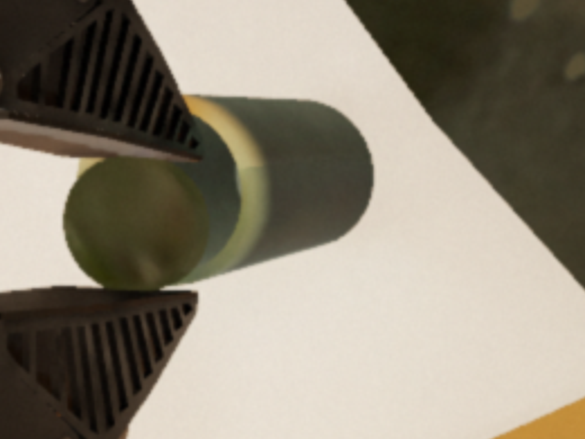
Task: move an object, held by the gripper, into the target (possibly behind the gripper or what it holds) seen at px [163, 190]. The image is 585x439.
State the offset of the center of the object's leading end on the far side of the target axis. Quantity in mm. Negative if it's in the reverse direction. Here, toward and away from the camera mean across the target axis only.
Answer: +2

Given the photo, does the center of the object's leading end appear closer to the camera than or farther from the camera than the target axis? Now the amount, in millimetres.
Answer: farther, 2 mm

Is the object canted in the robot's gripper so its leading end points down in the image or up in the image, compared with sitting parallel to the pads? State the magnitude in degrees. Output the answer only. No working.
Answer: up, 7 degrees

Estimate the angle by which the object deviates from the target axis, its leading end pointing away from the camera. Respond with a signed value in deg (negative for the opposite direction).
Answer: +4

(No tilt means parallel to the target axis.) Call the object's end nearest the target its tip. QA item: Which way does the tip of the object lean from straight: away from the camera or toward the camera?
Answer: The tip leans 4° away from the camera.
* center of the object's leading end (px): (145, 222)
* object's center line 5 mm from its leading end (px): (132, 224)
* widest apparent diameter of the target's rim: 170 px
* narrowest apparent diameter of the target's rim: 152 px
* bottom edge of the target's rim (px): (178, 273)
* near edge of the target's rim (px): (240, 179)
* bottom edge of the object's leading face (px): (158, 288)
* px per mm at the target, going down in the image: 5.1
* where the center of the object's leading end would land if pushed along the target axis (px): (158, 220)
